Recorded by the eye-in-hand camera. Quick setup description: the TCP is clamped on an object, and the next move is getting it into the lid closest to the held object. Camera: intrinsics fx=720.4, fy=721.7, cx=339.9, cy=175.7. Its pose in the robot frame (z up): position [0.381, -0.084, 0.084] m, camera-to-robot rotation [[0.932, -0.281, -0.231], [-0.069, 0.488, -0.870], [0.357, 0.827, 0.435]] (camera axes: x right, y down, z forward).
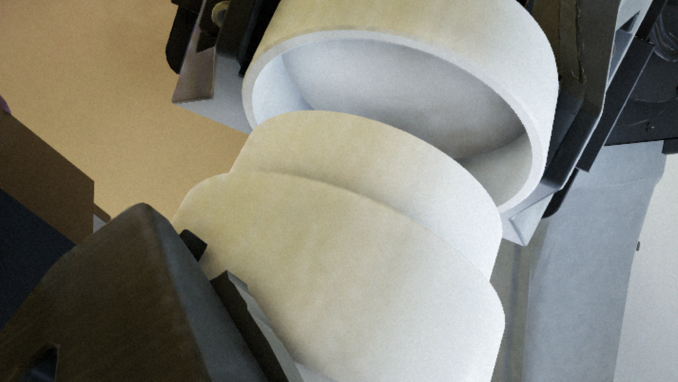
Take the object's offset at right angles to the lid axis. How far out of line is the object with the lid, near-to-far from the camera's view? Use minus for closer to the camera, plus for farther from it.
+2.6 mm
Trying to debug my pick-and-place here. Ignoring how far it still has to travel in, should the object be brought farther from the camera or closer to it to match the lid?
Closer
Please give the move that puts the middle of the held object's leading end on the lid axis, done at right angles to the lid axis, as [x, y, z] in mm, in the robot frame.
[1.1, 1.3, -1.9]
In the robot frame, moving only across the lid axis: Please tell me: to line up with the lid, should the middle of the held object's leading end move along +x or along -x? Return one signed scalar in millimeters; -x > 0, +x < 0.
-1.1
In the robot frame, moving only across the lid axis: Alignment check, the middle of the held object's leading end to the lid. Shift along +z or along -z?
-z
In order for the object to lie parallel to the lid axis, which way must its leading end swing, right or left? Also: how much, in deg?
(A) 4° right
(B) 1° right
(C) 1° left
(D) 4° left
D
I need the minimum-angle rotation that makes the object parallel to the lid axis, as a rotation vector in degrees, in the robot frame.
[2, 2, -3]
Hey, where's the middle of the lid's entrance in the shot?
(386, 141)
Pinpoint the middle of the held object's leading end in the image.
(368, 201)
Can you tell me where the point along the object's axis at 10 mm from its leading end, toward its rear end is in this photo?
(334, 281)
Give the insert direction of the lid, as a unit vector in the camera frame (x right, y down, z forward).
[0.29, -0.81, 0.51]
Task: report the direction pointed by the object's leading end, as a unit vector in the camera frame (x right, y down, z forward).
[0.35, -0.79, 0.50]
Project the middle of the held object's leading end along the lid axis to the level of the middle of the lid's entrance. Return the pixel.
(383, 154)
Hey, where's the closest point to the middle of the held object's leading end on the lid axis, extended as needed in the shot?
(371, 189)
